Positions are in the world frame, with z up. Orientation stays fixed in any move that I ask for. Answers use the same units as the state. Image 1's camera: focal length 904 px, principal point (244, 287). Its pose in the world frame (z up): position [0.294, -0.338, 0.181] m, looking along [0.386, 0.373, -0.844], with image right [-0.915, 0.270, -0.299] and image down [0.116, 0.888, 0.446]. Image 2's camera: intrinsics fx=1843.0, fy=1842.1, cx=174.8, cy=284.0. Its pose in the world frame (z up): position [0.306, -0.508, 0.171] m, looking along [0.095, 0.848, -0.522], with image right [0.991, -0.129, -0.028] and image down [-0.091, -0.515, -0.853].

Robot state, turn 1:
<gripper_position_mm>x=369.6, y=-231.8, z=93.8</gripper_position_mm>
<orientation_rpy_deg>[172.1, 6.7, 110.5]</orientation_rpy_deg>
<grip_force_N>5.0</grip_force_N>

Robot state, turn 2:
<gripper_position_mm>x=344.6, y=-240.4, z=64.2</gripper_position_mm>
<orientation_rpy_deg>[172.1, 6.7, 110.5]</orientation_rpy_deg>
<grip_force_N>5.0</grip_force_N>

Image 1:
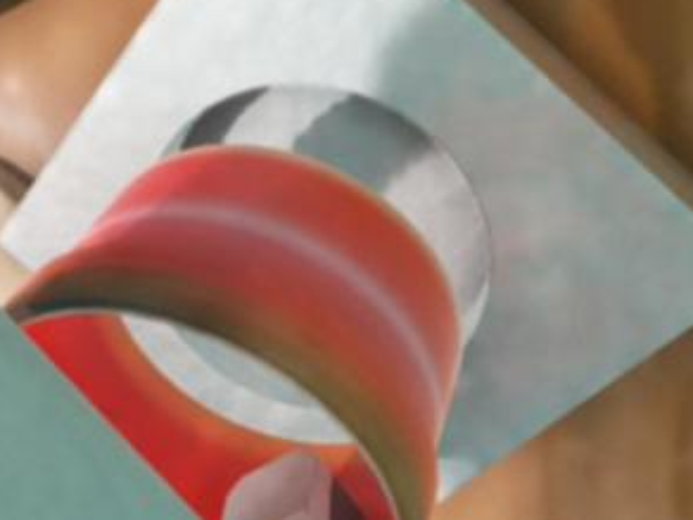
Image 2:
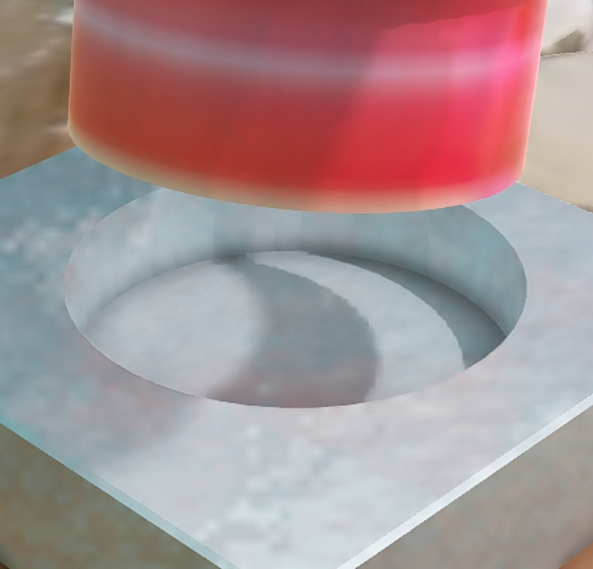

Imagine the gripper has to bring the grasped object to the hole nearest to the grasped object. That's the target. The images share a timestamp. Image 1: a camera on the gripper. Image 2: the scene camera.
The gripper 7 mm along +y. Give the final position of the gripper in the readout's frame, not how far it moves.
x=344.6, y=-233.4, z=64.2
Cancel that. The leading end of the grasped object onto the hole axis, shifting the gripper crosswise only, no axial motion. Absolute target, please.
x=344.6, y=-239.4, z=64.2
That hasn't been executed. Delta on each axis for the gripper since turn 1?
x=-25.0, y=-8.6, z=-29.6
